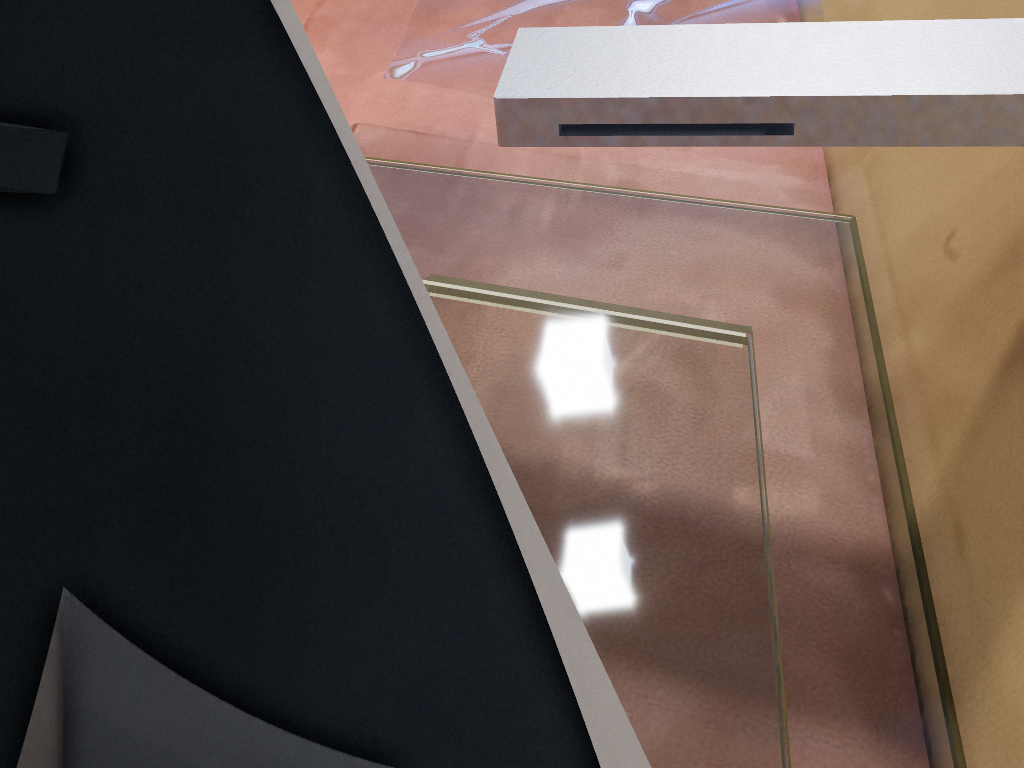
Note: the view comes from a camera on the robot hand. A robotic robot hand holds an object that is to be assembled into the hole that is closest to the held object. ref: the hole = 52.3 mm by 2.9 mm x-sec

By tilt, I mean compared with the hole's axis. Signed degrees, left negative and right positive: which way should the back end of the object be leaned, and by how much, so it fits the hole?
-2°

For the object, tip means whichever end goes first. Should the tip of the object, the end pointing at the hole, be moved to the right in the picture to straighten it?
Yes

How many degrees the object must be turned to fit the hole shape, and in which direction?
10° counterclockwise

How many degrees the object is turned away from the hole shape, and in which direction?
10° clockwise

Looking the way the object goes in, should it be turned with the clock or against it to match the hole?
Against it

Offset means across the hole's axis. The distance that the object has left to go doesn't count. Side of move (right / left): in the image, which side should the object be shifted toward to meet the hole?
Right

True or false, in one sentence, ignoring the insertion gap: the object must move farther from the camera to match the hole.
True, it must move farther from the camera.
